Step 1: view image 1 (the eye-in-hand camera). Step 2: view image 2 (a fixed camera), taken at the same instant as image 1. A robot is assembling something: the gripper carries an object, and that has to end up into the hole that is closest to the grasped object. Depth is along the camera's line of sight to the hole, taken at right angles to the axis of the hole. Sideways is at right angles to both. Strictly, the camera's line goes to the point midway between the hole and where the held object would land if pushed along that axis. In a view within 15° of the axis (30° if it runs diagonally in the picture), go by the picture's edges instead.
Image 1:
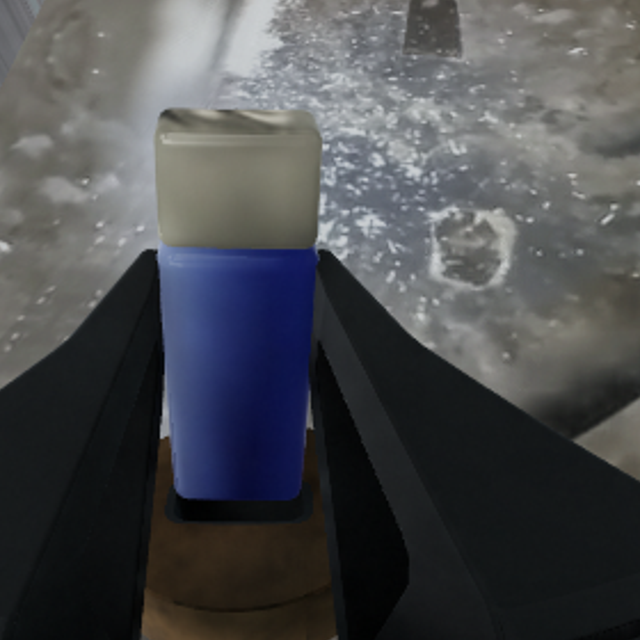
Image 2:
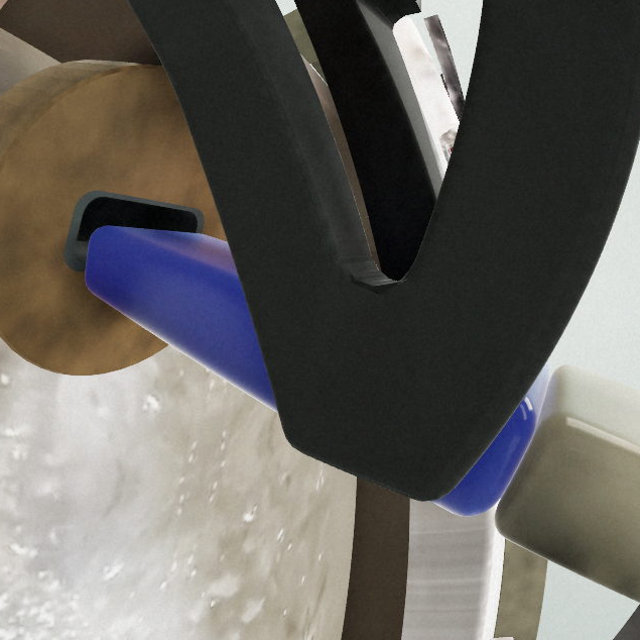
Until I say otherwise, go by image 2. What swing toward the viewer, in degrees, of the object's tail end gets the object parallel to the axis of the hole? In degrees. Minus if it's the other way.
-8
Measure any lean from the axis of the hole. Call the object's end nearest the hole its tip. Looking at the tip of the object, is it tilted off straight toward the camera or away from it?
Away
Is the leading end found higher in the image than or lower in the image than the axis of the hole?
lower
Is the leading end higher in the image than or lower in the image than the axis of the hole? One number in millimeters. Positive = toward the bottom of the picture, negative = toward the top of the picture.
2.7
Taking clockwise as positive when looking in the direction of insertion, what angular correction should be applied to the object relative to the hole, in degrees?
3°
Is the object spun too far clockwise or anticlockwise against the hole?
anticlockwise
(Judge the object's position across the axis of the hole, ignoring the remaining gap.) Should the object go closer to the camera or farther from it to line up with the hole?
Closer
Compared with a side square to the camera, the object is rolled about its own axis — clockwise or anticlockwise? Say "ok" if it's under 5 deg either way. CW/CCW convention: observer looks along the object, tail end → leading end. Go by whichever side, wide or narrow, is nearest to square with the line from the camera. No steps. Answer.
anticlockwise
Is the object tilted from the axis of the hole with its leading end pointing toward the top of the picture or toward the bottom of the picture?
down
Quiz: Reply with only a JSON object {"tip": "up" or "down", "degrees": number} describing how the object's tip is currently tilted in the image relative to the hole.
{"tip": "down", "degrees": 6}
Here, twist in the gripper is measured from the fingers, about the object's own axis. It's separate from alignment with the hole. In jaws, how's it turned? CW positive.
+2°
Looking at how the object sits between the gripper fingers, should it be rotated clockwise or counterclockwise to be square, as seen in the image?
Counterclockwise
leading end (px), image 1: (237, 485)
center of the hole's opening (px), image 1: (239, 501)
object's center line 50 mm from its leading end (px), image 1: (242, 291)
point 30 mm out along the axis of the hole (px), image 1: (227, 384)
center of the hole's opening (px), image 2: (141, 237)
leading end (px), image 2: (144, 258)
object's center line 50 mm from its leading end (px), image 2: (437, 391)
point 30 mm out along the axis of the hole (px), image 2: (281, 325)
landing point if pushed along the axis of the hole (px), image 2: (137, 254)
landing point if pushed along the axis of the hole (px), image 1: (238, 491)
